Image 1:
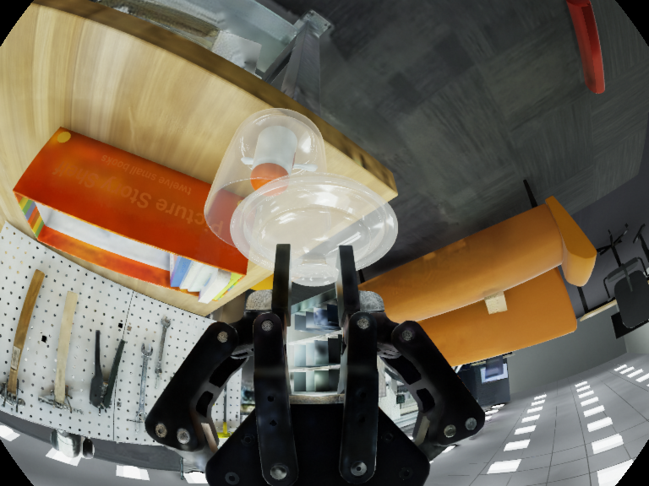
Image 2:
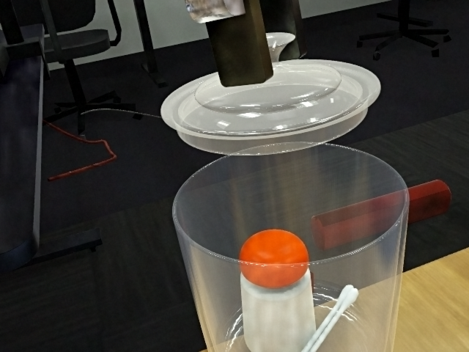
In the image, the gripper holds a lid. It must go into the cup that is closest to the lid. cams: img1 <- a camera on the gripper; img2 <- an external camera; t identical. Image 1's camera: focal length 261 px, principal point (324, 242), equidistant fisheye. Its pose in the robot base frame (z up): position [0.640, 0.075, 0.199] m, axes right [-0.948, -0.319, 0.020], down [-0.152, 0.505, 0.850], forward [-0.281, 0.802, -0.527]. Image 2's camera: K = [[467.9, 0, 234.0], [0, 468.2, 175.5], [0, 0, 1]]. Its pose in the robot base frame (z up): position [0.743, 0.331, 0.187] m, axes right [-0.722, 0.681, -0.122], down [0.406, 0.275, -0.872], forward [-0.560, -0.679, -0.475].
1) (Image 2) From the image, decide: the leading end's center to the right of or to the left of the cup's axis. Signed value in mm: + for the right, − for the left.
-4.0
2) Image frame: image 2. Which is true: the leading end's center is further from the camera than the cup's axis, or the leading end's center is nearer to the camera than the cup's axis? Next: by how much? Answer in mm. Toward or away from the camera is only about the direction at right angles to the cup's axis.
Further, 39.1 mm
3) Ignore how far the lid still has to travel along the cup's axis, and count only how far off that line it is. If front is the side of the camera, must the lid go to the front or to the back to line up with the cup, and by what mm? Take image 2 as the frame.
To the front, 39.1 mm.
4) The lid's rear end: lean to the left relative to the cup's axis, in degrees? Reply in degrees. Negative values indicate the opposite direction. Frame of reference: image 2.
1
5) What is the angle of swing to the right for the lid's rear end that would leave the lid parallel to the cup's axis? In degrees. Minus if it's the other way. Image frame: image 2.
1
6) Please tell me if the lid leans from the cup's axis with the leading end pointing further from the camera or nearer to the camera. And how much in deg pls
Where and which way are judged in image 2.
Nearer, 1°
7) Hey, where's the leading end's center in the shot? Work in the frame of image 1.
(314, 225)
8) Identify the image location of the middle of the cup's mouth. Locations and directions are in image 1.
(266, 223)
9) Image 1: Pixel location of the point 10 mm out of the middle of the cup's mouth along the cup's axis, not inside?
(265, 236)
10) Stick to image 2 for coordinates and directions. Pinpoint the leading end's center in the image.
(270, 114)
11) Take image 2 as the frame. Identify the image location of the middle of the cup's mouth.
(286, 191)
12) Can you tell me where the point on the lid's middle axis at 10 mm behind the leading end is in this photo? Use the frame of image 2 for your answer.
(267, 92)
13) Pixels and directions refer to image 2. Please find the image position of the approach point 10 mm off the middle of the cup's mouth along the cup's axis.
(284, 168)
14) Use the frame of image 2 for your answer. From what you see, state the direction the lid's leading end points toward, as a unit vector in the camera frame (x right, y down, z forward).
[0.14, 0.88, 0.46]
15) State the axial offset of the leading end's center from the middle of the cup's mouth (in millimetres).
16.8 mm
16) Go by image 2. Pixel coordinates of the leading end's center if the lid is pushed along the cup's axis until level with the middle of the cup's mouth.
(273, 148)
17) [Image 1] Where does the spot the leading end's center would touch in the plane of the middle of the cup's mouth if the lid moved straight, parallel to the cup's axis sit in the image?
(314, 203)
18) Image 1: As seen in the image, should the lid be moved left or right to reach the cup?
Left
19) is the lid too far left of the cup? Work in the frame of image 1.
no
